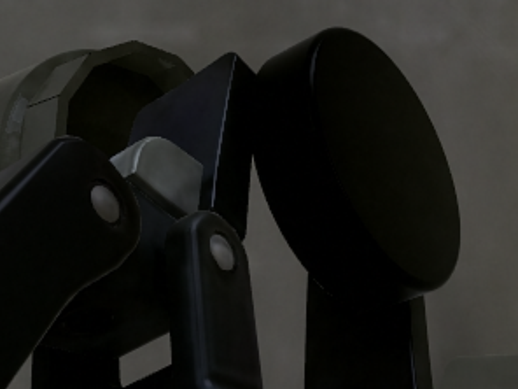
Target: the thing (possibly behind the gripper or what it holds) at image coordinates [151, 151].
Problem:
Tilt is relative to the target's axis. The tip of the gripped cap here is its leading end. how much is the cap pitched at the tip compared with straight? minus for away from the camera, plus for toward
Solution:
+12°

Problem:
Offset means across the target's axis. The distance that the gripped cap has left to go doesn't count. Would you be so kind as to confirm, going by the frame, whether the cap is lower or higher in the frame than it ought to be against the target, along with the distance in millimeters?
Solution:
Lower, 11.6 mm

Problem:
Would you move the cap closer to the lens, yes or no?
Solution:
Yes

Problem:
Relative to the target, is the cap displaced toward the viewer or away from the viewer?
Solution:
Away from the viewer

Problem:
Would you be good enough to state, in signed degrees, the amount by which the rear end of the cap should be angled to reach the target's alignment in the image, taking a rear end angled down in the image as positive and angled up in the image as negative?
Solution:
+10°

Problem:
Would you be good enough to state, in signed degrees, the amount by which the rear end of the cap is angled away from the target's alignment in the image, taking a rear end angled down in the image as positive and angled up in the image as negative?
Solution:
-10°
